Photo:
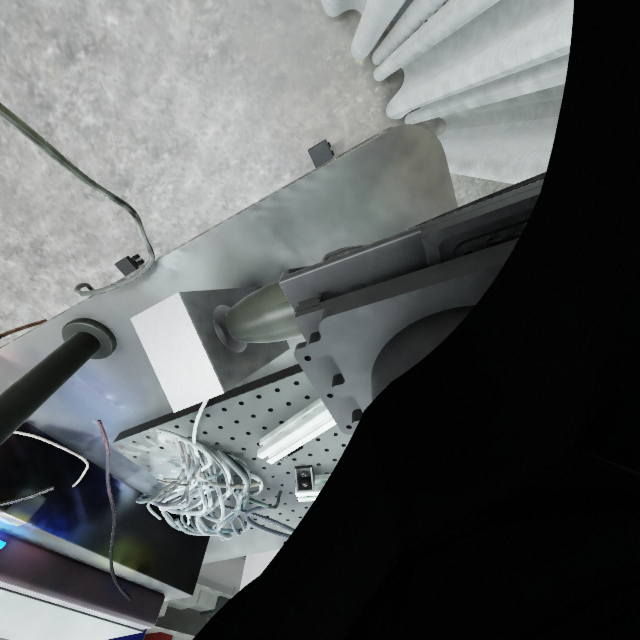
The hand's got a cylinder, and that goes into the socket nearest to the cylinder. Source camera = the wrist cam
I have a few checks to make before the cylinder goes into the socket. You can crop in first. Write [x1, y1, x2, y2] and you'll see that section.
[160, 270, 310, 420]
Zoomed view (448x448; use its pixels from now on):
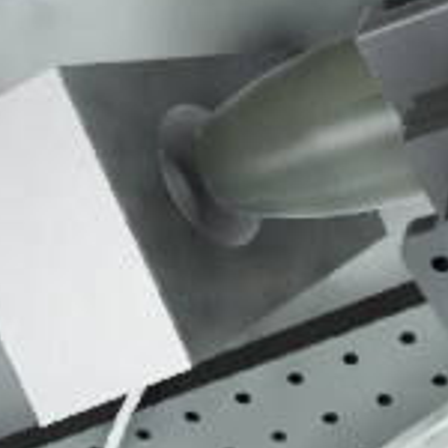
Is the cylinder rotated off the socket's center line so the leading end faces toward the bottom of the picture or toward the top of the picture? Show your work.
Leading end at (228, 165)
30 mm back along its center line: (336, 131)
If it were straight, that would be at (333, 116)
The difference has a component of 14.9 px toward the bottom of the picture
At about 4.44 px/mm, that's 14.9 / 4.44 = 3.4 mm
Its rear end leans asin(3.4 / 30) = 7° that way, so its leading end points toward the top of the picture
Final answer: Up
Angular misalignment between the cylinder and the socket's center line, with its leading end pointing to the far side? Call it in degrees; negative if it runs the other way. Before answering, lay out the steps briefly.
If it were straight, the cylinder would be seen about 58° from end-on
It's seen about 55° from end-on
Its rear end leans 58 - 55 = 3° to the near side, so its leading end points to the far side
Final answer: 3
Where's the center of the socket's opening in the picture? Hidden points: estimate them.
(213, 174)
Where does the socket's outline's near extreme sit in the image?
(170, 194)
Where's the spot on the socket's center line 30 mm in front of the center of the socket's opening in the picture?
(317, 125)
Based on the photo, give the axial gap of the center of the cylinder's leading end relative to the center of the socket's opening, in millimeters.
4.8 mm
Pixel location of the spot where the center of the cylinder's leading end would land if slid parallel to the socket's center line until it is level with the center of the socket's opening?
(212, 173)
